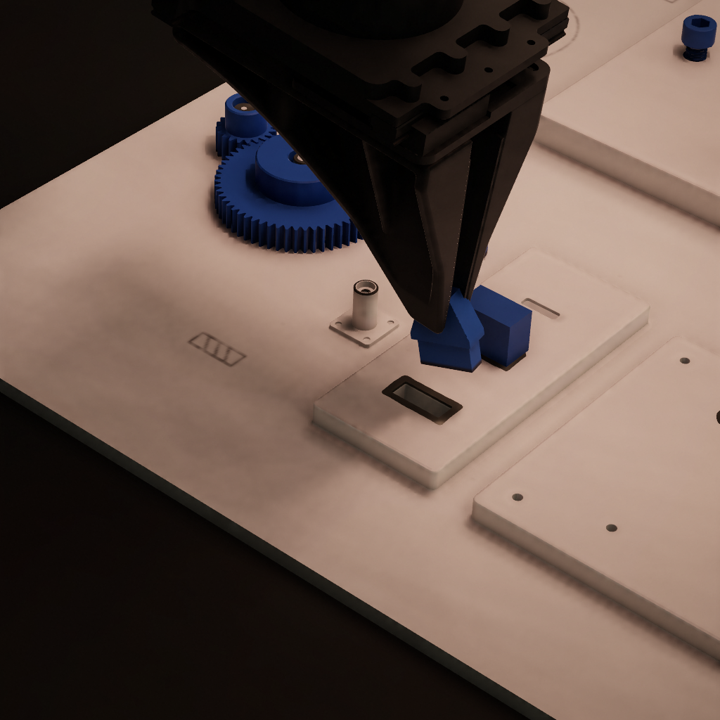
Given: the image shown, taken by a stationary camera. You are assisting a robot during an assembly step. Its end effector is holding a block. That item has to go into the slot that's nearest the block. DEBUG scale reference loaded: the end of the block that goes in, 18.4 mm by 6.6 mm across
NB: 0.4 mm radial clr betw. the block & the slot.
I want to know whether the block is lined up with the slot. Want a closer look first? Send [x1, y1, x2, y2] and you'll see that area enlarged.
[340, 280, 530, 470]
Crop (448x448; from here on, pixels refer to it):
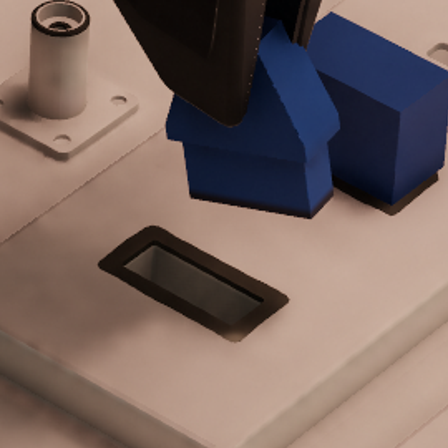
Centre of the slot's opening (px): (192, 282)
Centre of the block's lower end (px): (261, 196)
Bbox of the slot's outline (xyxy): [119, 238, 266, 326]
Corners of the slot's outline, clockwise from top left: (119, 264), (154, 238), (266, 299), (231, 326)
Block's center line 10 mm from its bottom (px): (252, 131)
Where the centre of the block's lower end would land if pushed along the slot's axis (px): (255, 285)
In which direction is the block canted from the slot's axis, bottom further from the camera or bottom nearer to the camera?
Nearer
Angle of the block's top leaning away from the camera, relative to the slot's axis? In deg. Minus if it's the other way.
7
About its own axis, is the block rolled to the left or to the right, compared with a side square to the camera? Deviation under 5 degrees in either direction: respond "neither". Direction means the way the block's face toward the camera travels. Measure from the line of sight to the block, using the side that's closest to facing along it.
Left
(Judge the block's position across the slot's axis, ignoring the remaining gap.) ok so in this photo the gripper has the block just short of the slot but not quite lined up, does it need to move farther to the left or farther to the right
farther to the left
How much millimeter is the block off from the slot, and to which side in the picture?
8.5 mm to the right
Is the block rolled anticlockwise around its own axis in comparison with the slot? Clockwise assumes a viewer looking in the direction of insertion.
Yes
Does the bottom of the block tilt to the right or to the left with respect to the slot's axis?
Right
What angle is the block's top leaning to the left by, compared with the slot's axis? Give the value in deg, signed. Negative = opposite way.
10
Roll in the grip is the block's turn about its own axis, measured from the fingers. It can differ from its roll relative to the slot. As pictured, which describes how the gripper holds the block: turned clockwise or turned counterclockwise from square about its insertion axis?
It's held turned counterclockwise from square.
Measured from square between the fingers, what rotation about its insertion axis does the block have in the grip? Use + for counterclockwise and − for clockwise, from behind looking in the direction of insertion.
11°
